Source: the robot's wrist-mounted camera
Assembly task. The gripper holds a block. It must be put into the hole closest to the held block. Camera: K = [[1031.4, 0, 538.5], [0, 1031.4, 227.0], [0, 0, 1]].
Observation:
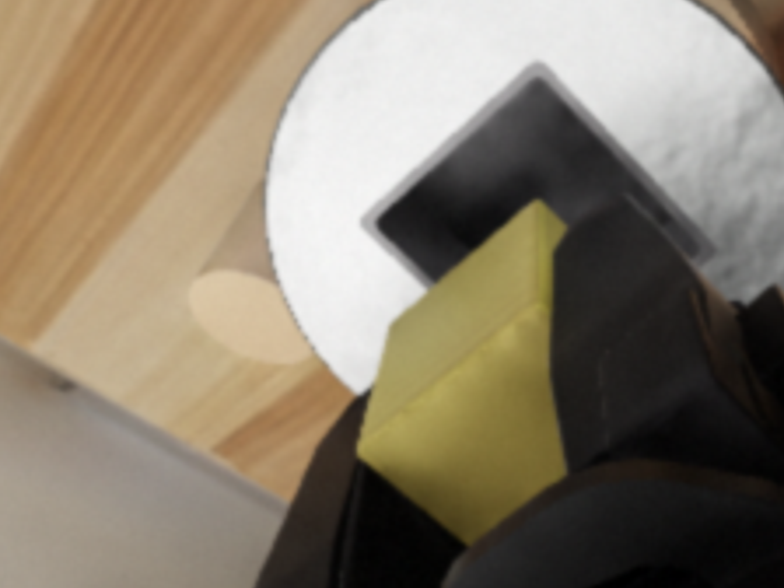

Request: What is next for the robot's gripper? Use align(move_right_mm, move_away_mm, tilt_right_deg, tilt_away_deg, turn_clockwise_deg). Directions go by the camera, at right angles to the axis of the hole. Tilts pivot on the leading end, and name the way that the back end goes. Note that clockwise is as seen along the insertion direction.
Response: align(-1.6, -12.8, -3, -1, 0)
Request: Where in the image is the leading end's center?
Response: [536, 332]
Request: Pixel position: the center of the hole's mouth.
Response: [537, 236]
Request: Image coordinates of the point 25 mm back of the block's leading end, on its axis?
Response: [536, 445]
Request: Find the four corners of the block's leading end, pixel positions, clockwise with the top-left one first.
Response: [386, 322], [538, 193], [685, 341], [535, 455]
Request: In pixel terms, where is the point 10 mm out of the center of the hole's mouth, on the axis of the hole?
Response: [532, 269]
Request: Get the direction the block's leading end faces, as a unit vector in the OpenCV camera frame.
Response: [0.00, -0.41, 0.91]
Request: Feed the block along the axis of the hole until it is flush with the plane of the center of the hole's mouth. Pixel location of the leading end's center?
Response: [537, 323]
